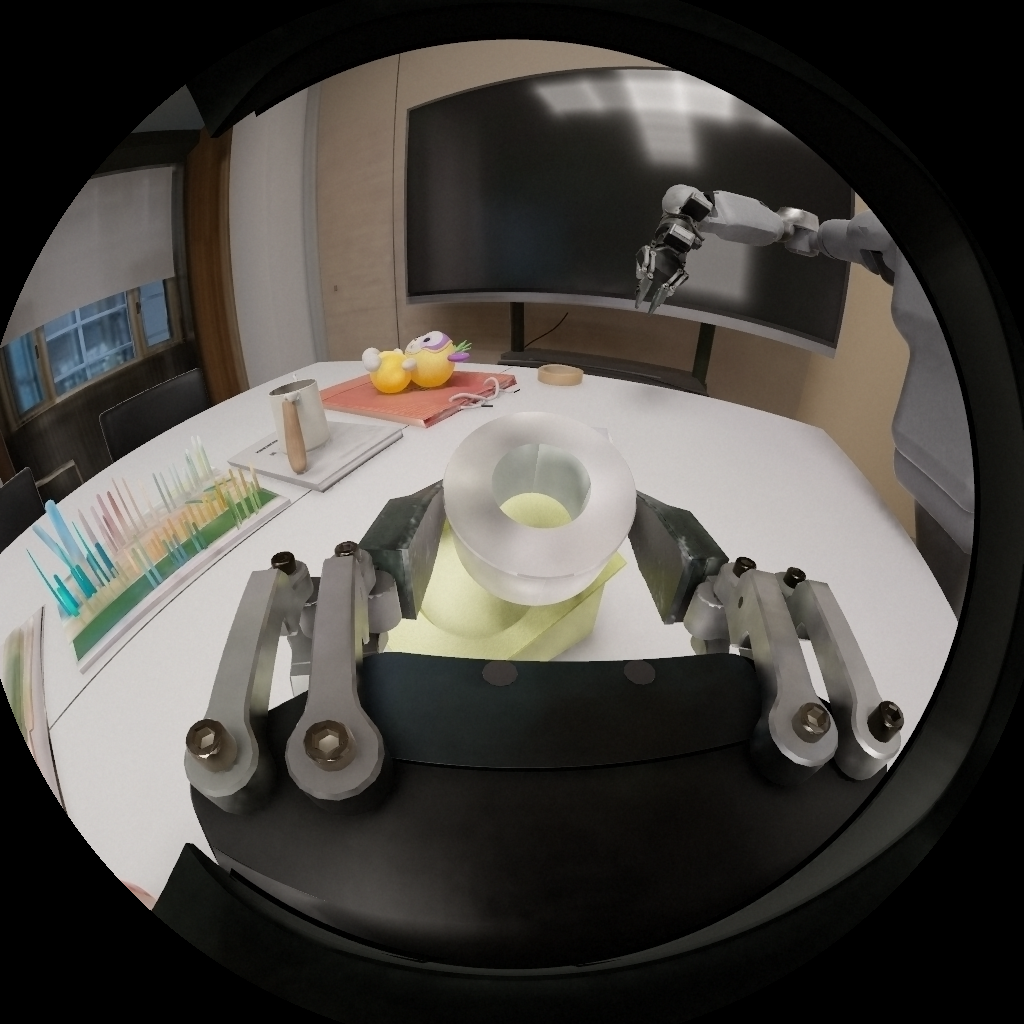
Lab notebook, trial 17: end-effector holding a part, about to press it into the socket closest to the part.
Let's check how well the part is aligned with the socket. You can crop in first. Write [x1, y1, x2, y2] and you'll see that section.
[330, 380, 690, 740]
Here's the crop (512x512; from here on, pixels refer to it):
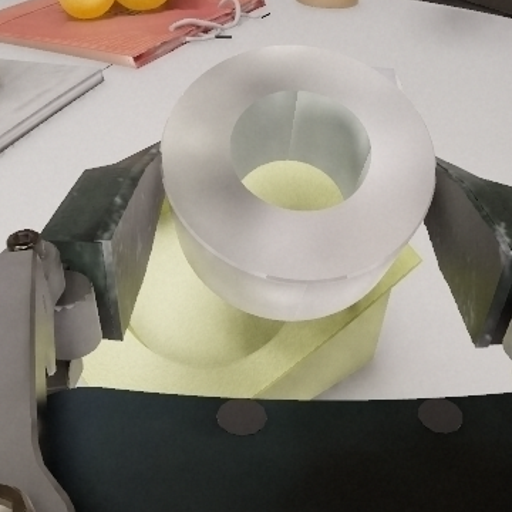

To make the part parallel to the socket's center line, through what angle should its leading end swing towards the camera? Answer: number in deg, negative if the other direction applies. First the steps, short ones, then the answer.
If it were straight, the part would be seen about 22° from end-on
It's seen about 26° from end-on
Its tail end leans 26 - 22 = 4° further from the camera, so its leading end points nearer to the camera
Answer: -4

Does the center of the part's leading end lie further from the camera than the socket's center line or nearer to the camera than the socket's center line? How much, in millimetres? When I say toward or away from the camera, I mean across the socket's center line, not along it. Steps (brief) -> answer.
Leading end at [288, 210], socket at [203, 269]
Gap along the axis ≈ 34.2 mm
Pushed straight in, it lands at [279, 246]
Its miss has a component of 25.5 px further from the camera
Scale that way ≈ 2.88 px/mm
Offset = 25.5 / 2.88 = 8.9 mm
Answer: further, 8.9 mm

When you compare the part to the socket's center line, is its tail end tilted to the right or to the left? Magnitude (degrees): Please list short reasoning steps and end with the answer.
Leading end at [288, 210]
30 mm back along its center line: [299, 152]
If it were straight, that would be at [300, 161]
The difference has a component of 0.8 px to the left
At about 4.42 px/mm, that's 0.8 / 4.42 = 0.2 mm
Its tail end leans asin(0.2 / 30) = 0° that way
Answer: 0 degrees
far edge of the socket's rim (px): [208, 181]
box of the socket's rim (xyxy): [109, 182, 300, 366]
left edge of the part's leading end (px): [175, 207]
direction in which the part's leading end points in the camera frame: [-0.03, 0.47, 0.88]
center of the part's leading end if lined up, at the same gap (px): [195, 238]
